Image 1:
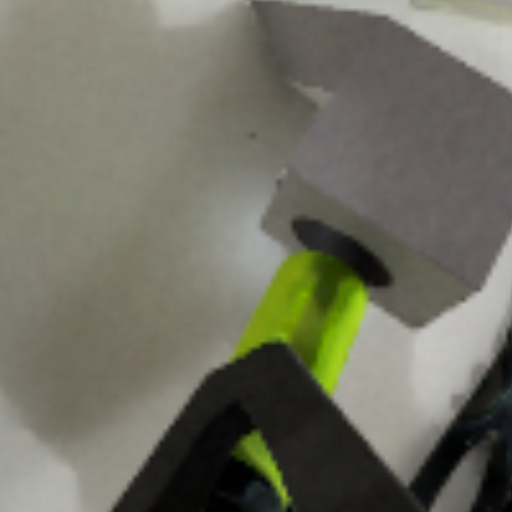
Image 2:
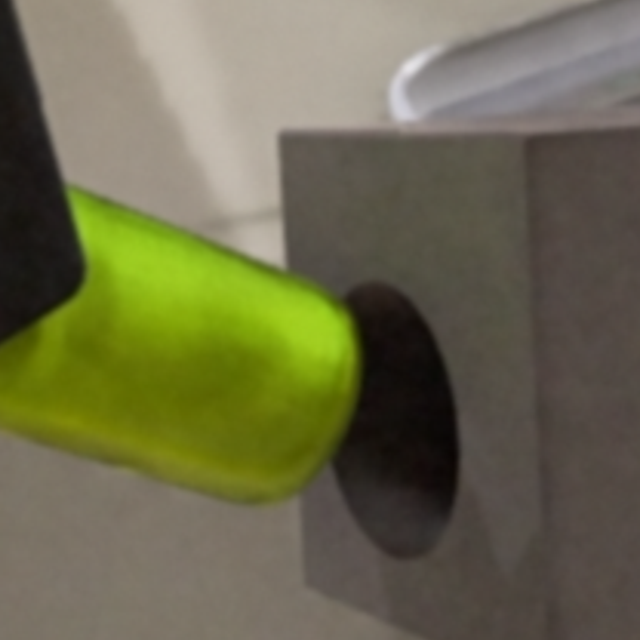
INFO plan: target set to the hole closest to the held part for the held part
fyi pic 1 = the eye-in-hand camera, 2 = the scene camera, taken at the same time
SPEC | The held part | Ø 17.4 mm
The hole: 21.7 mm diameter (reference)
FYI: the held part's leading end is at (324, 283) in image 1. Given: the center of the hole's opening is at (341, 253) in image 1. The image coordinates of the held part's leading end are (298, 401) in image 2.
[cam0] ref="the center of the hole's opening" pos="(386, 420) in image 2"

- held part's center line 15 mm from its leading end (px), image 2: (125, 339)

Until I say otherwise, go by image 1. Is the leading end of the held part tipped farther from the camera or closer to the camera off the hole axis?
farther

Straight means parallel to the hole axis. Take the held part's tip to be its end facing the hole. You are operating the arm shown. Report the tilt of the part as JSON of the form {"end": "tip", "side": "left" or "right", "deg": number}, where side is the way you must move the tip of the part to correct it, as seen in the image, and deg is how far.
{"end": "tip", "side": "right", "deg": 4}

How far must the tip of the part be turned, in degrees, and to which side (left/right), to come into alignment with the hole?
4 degrees, right
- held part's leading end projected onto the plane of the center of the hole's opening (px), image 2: (385, 387)
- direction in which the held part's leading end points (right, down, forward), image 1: [0.38, -0.52, 0.76]

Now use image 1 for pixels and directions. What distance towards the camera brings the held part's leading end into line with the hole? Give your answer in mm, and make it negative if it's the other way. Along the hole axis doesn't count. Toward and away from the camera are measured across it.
-2.6

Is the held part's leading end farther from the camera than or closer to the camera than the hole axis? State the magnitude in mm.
2.6 mm closer
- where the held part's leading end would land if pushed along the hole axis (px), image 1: (344, 250)
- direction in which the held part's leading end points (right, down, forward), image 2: [0.74, 0.33, 0.59]
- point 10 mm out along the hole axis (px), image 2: (268, 439)
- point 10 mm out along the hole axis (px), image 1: (313, 298)
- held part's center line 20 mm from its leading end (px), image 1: (284, 368)

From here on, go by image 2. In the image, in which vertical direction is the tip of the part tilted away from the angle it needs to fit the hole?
Down

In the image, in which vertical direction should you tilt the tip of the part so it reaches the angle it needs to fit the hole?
Up
